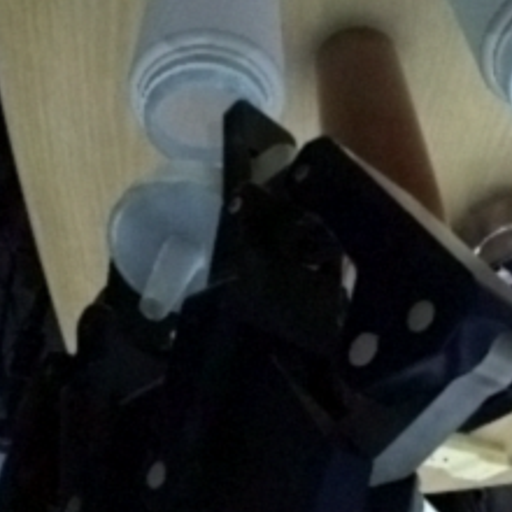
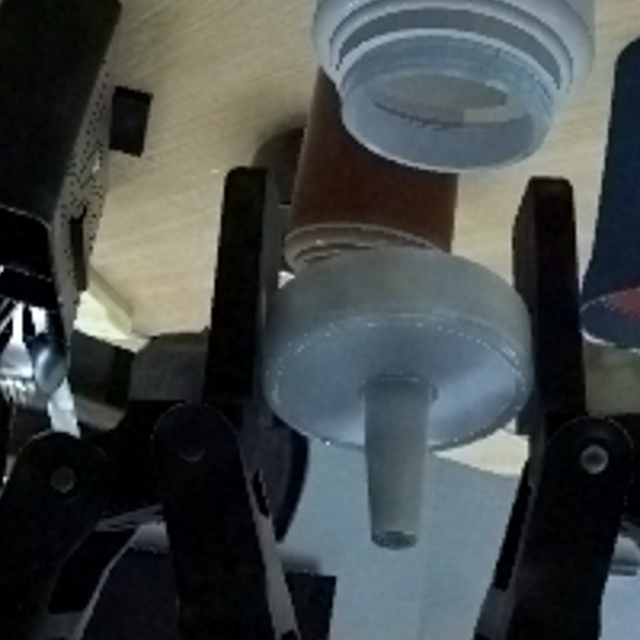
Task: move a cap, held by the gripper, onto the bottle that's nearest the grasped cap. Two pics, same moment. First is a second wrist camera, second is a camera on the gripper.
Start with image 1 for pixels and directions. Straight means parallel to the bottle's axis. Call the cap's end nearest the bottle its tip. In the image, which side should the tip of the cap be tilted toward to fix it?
Left
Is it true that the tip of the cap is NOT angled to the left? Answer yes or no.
yes
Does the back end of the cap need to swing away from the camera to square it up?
Yes
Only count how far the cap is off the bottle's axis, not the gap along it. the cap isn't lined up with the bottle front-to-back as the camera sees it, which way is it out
back, away from the camera
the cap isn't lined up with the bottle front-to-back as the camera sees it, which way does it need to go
forward, toward the camera
